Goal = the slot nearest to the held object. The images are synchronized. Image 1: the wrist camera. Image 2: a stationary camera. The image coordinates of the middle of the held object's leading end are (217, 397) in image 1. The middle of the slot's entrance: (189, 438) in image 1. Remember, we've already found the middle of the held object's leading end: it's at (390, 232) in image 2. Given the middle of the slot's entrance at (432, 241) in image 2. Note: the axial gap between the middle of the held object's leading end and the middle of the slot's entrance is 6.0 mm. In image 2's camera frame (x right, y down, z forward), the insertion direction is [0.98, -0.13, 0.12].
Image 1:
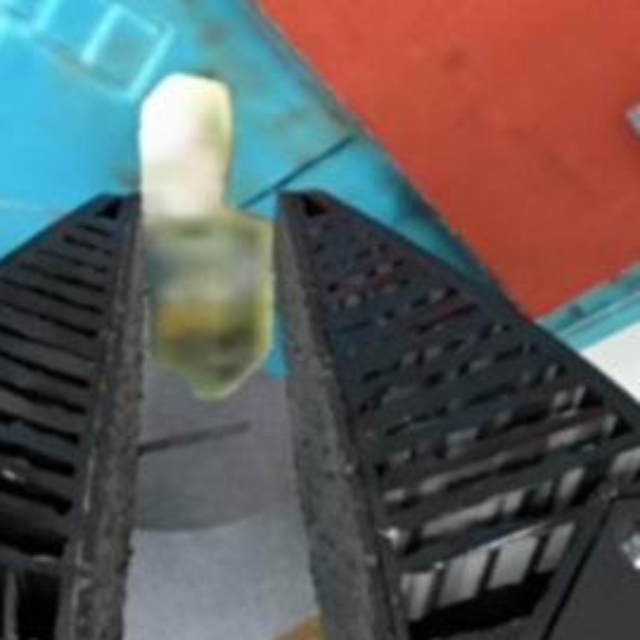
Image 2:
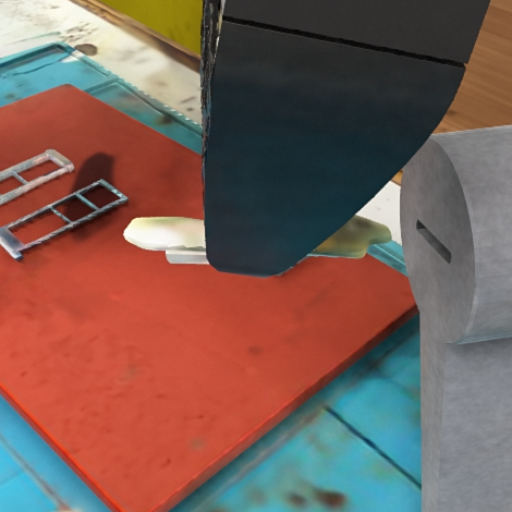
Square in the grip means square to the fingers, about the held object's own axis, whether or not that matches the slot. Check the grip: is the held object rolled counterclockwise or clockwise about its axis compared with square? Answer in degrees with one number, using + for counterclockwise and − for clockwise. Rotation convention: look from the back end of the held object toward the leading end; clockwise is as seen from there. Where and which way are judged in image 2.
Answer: 3
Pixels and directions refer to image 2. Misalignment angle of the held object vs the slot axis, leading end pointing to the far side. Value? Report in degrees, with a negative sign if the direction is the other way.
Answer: 4
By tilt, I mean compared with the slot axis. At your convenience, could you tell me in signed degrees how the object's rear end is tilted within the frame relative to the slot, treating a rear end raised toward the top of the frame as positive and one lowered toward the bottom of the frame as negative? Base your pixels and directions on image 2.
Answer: +5°
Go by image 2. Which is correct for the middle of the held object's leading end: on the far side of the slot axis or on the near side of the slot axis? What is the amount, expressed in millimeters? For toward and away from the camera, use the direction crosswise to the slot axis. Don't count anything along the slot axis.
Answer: far side, 4 mm
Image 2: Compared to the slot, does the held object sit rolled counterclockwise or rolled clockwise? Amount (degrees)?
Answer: clockwise, 8°
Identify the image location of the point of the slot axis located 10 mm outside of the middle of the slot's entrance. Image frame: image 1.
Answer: (178, 375)
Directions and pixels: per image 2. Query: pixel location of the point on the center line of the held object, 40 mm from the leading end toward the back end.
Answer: (158, 240)
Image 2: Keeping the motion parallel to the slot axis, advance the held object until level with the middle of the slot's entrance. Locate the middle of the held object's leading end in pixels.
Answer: (424, 228)
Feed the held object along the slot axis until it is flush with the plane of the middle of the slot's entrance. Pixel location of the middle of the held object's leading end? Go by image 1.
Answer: (222, 434)
